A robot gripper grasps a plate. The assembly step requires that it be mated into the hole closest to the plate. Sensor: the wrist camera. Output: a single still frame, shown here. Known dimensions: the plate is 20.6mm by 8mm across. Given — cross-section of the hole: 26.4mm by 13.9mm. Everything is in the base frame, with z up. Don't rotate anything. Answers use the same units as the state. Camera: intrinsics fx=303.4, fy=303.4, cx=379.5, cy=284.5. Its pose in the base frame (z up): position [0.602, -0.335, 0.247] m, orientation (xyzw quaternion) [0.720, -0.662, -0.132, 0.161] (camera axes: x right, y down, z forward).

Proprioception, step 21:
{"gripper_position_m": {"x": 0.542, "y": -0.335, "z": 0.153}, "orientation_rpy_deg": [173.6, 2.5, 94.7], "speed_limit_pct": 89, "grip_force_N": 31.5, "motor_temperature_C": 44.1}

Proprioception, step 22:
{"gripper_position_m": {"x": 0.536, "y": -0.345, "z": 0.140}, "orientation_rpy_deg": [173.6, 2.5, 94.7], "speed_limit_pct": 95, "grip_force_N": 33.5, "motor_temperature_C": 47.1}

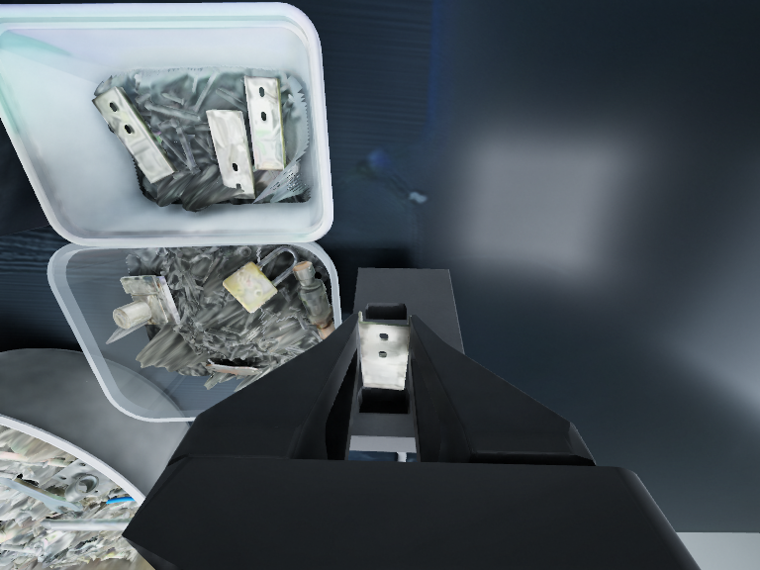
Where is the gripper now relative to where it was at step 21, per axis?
{"x": -0.006, "y": -0.010, "z": -0.013}
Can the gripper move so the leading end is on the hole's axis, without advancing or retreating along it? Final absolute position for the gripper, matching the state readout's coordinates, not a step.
{"x": 0.533, "y": -0.345, "z": 0.148}
